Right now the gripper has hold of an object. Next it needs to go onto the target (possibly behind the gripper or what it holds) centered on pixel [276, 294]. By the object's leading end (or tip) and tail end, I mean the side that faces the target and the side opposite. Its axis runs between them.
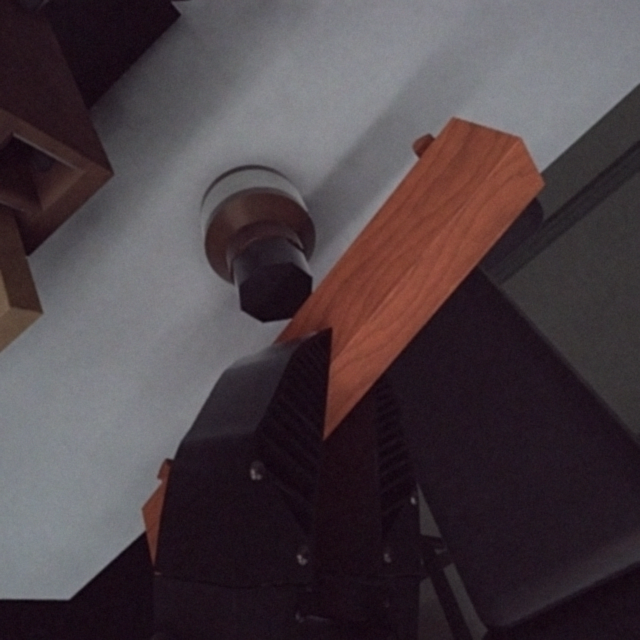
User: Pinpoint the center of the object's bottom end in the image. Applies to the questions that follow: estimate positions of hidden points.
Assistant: [282, 315]
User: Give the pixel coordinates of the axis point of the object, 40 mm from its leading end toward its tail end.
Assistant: [338, 388]
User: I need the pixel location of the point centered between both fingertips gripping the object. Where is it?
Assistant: [318, 351]
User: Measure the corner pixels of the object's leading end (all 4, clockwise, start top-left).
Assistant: [415, 137], [422, 146], [171, 464], [160, 462]
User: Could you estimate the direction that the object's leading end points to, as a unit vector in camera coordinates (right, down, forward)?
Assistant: [-0.46, -0.53, 0.71]
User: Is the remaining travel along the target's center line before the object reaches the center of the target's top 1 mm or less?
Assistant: no
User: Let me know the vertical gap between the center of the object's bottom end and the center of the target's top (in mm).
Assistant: 24 mm
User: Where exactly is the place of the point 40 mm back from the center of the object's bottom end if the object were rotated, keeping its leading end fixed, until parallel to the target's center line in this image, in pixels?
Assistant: [309, 405]
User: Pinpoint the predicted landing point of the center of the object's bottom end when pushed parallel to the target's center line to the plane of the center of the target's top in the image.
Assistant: [270, 275]
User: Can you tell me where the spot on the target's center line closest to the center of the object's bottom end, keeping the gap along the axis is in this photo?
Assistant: [288, 334]
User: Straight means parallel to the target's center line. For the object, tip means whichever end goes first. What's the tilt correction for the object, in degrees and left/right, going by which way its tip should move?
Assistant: 13° right
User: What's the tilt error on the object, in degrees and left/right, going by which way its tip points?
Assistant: 13° left
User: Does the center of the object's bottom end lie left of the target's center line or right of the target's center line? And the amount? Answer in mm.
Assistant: 0 mm
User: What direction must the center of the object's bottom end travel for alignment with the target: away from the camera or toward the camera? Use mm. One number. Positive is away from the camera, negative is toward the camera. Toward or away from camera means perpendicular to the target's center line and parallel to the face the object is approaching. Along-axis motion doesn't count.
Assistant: +10
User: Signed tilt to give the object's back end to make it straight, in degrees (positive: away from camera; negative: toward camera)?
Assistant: +3°
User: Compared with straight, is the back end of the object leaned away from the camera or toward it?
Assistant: Toward the camera
